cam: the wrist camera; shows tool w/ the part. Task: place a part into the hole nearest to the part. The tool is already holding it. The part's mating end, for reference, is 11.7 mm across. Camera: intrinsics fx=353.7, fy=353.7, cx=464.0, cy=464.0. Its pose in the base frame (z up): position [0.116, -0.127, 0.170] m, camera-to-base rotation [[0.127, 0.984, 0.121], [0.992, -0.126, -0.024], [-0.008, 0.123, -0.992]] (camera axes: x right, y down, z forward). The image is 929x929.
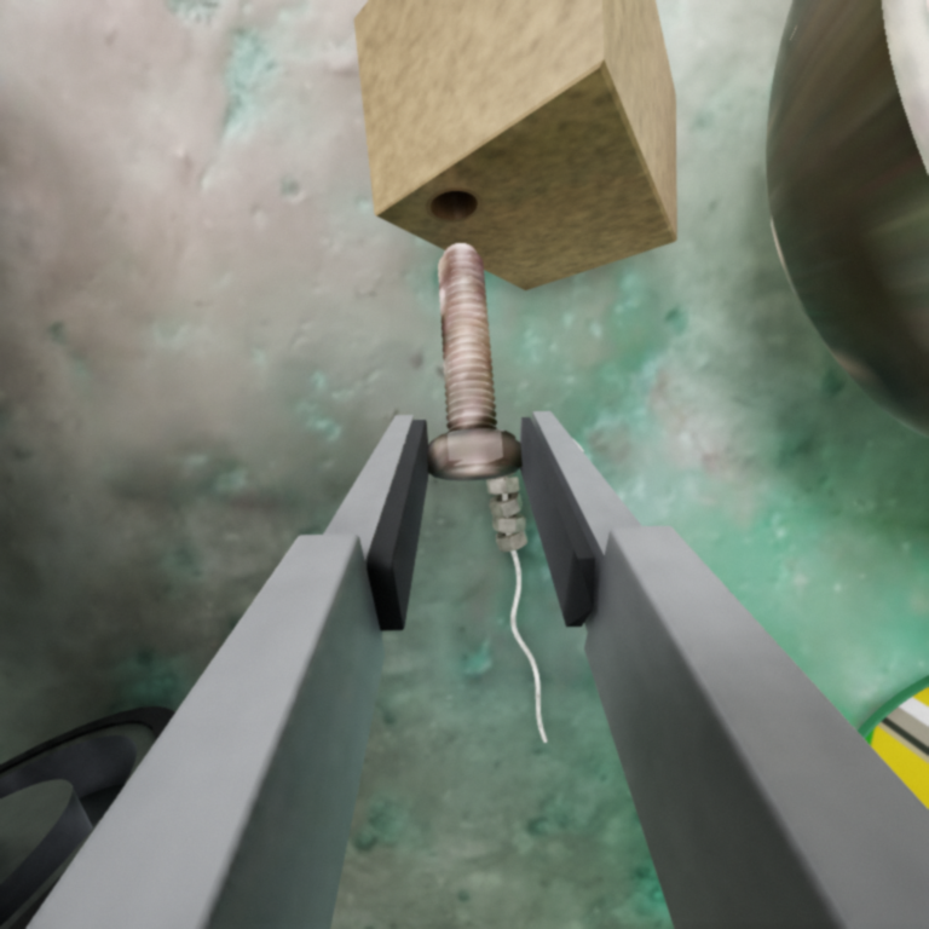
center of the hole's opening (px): (453, 206)
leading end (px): (460, 257)
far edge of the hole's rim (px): (455, 219)
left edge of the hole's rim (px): (430, 208)
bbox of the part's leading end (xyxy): [441, 241, 479, 271]
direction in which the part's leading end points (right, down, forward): [-0.06, -0.97, 0.22]
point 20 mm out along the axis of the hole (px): (460, 285)
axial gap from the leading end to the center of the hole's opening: 0.0143 m
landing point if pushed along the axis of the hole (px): (455, 197)
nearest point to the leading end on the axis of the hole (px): (458, 263)

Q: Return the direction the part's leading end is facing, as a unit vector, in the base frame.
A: [-0.94, 0.06, -0.34]

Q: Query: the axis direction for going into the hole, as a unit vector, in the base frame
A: [-1.00, 0.05, 0.00]

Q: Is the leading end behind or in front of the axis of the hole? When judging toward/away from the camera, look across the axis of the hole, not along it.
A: in front

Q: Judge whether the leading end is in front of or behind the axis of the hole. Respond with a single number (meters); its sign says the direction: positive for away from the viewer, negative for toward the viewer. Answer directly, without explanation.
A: -0.0035

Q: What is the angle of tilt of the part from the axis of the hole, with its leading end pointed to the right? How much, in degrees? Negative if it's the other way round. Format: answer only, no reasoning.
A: 0

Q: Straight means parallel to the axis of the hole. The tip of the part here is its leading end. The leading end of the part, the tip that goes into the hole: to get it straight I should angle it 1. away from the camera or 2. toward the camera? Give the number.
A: 2

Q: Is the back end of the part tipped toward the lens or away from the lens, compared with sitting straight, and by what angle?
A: Toward the lens, 20°
